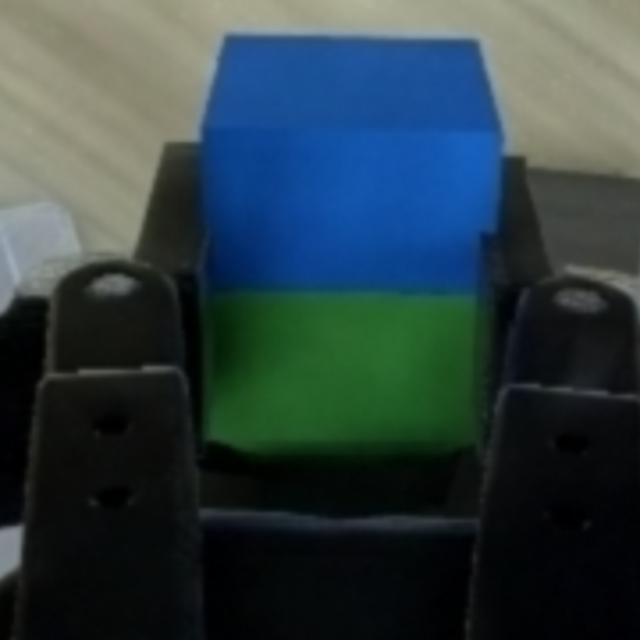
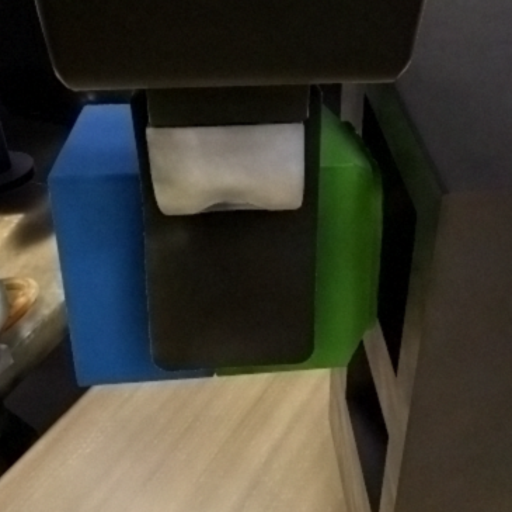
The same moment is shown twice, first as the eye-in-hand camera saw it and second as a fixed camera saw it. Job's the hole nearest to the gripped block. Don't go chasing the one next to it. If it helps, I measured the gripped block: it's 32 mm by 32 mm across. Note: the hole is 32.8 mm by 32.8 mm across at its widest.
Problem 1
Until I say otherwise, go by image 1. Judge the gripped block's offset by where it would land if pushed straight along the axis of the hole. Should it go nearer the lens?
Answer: No
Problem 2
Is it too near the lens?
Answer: Yes
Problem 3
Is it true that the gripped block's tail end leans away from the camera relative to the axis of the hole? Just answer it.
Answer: no
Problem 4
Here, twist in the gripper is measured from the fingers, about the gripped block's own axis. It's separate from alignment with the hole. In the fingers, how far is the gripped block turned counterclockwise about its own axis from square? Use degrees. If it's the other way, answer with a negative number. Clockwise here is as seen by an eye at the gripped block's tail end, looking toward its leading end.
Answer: +1
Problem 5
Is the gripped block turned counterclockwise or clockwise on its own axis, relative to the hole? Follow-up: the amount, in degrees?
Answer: 14 deg counterclockwise
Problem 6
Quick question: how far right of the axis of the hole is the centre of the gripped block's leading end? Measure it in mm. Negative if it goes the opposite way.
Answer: +0.4
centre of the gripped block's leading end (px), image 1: (344, 403)
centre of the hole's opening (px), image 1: (340, 416)
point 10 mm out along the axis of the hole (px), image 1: (342, 346)
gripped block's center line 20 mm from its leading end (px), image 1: (347, 261)
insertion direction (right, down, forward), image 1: [-0.03, 0.95, 0.31]
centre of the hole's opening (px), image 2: (380, 231)
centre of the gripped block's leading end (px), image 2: (361, 221)
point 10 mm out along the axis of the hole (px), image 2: (318, 236)
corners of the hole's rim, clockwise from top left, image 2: (364, 90), (417, 214), (396, 379), (354, 242)
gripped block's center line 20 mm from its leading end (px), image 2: (235, 227)
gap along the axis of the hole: 3.0 mm
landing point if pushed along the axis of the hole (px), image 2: (379, 219)
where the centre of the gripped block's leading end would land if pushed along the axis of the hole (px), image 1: (343, 424)
